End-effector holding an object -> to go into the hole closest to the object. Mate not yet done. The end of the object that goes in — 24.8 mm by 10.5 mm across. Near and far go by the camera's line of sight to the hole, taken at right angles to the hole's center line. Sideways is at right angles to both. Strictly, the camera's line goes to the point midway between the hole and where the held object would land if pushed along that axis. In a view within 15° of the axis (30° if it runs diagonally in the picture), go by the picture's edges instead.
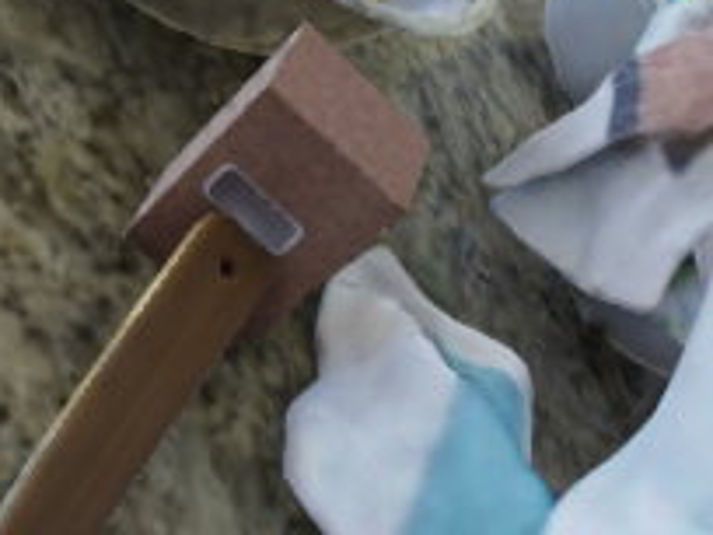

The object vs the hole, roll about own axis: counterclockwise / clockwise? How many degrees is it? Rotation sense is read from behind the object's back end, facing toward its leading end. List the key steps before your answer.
Across its leading end, its midline runs from [219, 217] to [258, 265]
Matched to the hole, that would run from [216, 219] to [261, 263]
So it's rolled about 8° clockwise
So: Clockwise, 8°
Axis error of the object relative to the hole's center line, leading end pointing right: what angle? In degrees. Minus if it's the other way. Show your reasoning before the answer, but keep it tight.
Leading end at [239, 241]
50 mm back along its center line: [171, 341]
If it were straight, that would be at [185, 345]
The difference has a component of 13.4 px left
At about 4.08 px/mm, that's 13.4 / 4.08 = 3.3 mm
Its back end leans asin(3.3 / 50) = 4° that way, so its leading end points right
So: 4
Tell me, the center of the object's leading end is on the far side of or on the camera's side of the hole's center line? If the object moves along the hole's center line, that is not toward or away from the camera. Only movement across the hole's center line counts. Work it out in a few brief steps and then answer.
Leading end at [239, 241], hole at [252, 210]
Gap along the axis ≈ 1.9 mm
Pushed straight in, it lands at [241, 238]
Its miss has a component of 29.6 px away from the camera
Scale that way ≈ 3.08 px/mm
Offset = 29.6 / 3.08 = 9.6 mm
So: Far side
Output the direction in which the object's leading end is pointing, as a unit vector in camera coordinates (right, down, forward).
[0.35, -0.60, 0.72]
